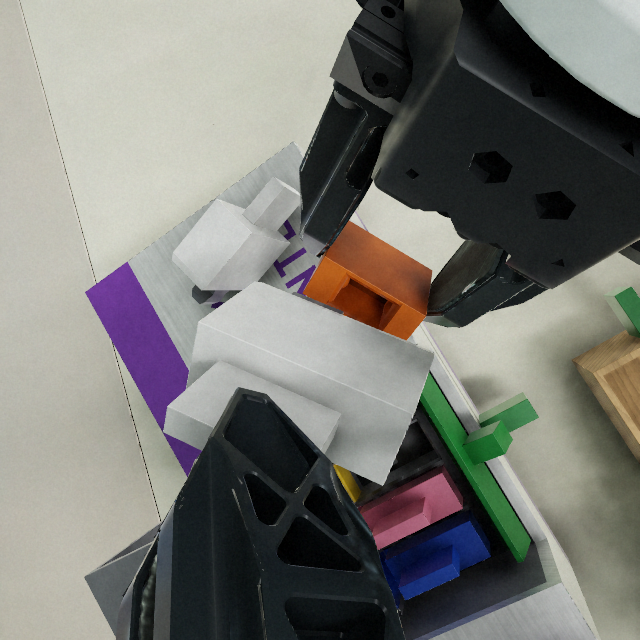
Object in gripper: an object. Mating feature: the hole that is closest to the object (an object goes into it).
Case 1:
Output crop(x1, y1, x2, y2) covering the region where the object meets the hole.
crop(220, 220, 500, 500)
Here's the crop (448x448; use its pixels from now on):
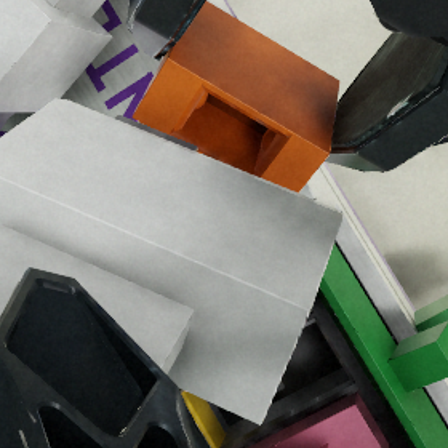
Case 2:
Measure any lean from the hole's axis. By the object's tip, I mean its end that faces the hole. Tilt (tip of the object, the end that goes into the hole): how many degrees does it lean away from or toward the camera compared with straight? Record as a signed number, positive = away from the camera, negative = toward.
7.7°
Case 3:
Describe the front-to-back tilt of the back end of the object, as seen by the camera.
Leaning toward the camera
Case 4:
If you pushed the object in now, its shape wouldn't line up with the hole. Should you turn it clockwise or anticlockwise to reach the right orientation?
Turn it clockwise.
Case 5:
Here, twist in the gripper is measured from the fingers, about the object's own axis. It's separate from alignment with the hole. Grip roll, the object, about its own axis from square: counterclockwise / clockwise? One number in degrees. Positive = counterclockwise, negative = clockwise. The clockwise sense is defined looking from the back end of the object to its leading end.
13.5
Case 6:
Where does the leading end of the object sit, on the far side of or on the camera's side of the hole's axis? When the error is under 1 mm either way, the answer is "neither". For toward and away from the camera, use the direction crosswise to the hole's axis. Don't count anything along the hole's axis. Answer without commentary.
neither
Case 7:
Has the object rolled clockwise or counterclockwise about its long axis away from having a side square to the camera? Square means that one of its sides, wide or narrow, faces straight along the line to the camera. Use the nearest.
Counterclockwise
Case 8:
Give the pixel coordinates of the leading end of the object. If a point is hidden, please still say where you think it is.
(157, 145)
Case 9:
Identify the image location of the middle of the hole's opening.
(229, 134)
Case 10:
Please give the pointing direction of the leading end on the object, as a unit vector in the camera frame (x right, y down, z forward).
[0.33, -0.37, 0.87]
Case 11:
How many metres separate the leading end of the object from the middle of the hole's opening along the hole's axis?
0.0112 m
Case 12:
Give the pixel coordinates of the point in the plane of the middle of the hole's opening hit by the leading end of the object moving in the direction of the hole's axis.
(172, 111)
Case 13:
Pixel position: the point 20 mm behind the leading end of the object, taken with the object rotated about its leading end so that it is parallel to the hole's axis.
(125, 218)
